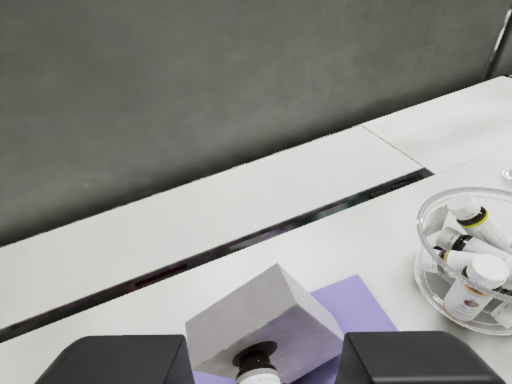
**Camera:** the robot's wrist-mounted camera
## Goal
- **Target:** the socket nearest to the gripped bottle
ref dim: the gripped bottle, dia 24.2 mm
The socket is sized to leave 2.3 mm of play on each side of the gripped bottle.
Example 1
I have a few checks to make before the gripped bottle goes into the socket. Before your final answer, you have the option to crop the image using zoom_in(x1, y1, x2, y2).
zoom_in(180, 274, 290, 384)
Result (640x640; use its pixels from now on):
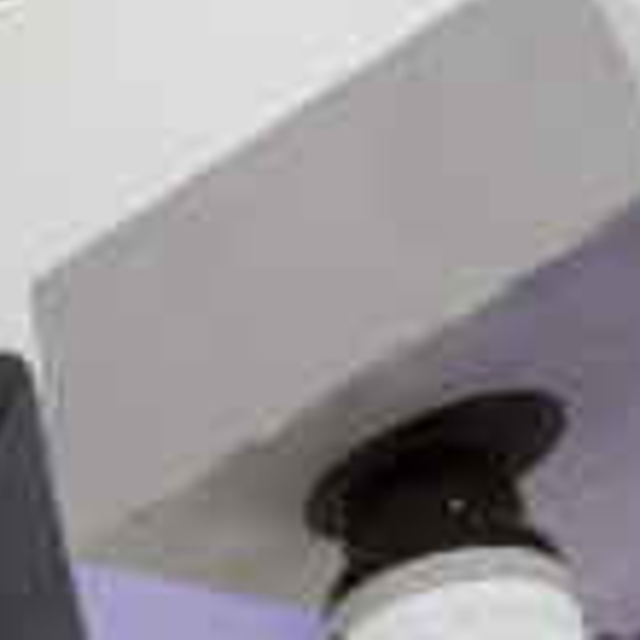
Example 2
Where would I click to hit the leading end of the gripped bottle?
(428, 494)
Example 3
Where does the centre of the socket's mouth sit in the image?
(437, 467)
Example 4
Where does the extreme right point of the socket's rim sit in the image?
(568, 413)
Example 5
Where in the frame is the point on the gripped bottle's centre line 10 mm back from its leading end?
(446, 604)
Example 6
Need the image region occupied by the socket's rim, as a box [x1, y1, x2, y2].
[301, 390, 569, 541]
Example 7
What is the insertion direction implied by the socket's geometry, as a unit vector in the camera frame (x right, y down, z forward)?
[-0.32, -0.59, 0.74]
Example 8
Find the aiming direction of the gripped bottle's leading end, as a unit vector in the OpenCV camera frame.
[-0.18, -0.52, 0.83]
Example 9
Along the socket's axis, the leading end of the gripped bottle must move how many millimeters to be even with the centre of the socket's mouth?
2.1 mm
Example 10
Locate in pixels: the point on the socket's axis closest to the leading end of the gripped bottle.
(444, 489)
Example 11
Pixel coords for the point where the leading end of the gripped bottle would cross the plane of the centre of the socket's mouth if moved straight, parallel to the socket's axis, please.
(422, 473)
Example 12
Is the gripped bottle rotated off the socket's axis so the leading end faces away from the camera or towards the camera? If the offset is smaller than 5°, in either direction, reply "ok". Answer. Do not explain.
Away
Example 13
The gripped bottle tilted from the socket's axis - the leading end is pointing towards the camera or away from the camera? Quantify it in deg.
Away, 7°
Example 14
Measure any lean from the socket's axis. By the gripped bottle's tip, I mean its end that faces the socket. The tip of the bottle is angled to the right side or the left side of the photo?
It is angled to the right side.
